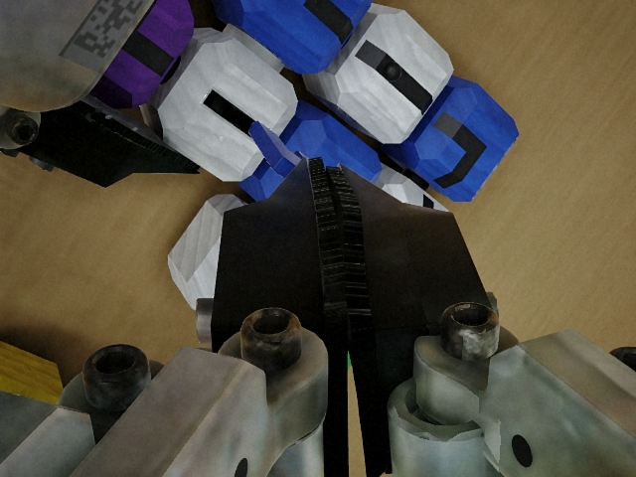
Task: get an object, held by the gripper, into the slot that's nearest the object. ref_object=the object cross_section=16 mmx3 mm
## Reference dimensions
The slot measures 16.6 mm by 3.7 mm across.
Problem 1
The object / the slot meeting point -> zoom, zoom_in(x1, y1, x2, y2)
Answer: zoom_in(170, 30, 360, 220)
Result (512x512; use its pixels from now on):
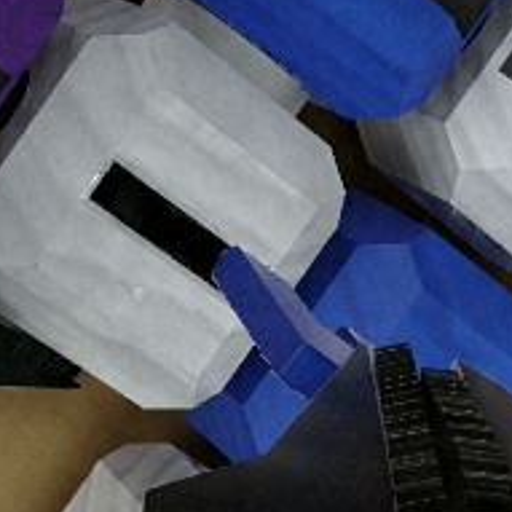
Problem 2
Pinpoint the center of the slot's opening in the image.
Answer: (178, 235)
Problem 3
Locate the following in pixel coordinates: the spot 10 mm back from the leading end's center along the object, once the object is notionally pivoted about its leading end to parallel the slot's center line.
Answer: (348, 343)
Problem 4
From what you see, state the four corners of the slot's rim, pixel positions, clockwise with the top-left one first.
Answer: (116, 161), (263, 269), (237, 305), (89, 199)
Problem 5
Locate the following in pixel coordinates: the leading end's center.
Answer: (294, 306)
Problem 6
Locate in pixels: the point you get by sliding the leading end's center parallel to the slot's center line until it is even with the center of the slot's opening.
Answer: (169, 220)
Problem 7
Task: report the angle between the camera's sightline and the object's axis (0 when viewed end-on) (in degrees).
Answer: 25
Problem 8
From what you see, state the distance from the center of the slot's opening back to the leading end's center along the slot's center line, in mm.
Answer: 27.7
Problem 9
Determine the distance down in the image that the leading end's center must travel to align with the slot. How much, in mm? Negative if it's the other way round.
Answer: +1.4
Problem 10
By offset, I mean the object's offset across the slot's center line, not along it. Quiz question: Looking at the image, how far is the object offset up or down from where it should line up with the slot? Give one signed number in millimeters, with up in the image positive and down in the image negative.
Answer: +1.4 mm
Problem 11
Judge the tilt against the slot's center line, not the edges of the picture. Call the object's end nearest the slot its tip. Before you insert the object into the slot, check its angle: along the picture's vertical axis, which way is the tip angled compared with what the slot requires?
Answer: Up
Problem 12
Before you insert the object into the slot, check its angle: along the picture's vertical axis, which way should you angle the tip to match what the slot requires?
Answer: Down
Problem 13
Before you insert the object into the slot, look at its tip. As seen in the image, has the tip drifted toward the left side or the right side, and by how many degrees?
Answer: The right side, 8 degrees
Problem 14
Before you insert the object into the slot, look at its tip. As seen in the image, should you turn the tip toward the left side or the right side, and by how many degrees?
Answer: The left side, 8 degrees
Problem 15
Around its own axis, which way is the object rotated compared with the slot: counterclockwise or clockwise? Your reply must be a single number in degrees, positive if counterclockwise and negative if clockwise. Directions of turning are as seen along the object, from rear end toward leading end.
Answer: 0
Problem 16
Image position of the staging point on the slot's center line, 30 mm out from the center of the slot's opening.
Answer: (315, 330)
